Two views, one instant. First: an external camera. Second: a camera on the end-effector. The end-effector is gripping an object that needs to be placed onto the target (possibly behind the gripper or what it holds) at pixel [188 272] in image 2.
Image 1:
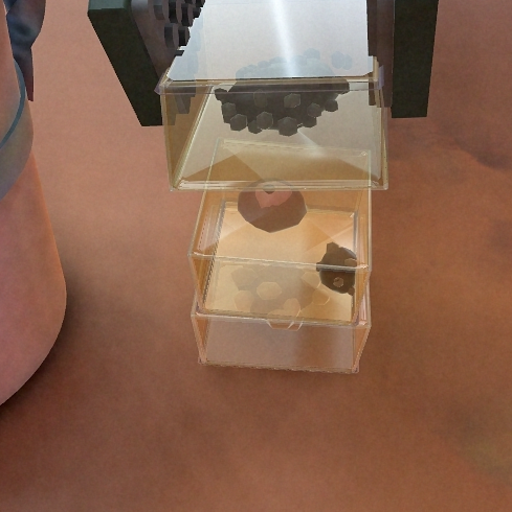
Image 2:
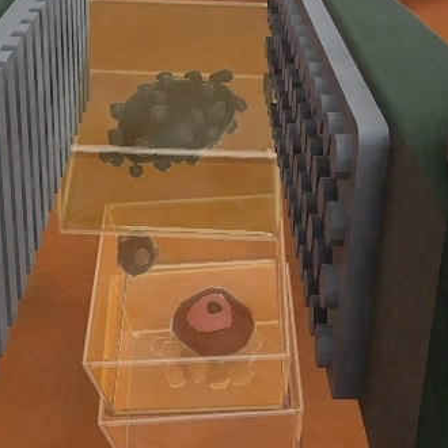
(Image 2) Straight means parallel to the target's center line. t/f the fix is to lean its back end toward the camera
false
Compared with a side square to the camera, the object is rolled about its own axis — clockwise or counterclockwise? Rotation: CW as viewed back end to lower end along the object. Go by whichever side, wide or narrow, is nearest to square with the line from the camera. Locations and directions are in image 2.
clockwise
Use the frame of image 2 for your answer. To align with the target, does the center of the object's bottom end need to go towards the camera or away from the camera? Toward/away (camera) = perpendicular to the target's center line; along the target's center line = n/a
towards
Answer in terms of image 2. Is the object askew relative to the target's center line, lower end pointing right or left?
left
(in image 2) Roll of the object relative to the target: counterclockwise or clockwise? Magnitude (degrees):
clockwise, 1°
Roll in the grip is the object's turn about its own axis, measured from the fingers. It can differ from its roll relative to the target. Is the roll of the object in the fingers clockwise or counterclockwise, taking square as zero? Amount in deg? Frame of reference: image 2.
clockwise, 1°
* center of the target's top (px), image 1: [287, 198]
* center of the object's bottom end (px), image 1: [288, 131]
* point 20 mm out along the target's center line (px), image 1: [292, 101]
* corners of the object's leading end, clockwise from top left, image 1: [210, 84], [386, 80], [388, 192], [168, 194]
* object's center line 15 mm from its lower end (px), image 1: [279, 37]
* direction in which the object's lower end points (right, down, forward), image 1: [0.07, 0.80, 0.60]
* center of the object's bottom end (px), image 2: [175, 149]
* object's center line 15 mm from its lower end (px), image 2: [174, 73]
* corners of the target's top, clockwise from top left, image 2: [103, 202], [282, 191], [292, 357], [79, 366]
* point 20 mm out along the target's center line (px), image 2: [171, 179]
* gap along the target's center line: 19.2 mm
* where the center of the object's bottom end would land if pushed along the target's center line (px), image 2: [190, 238]
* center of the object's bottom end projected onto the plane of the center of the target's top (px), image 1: [283, 224]
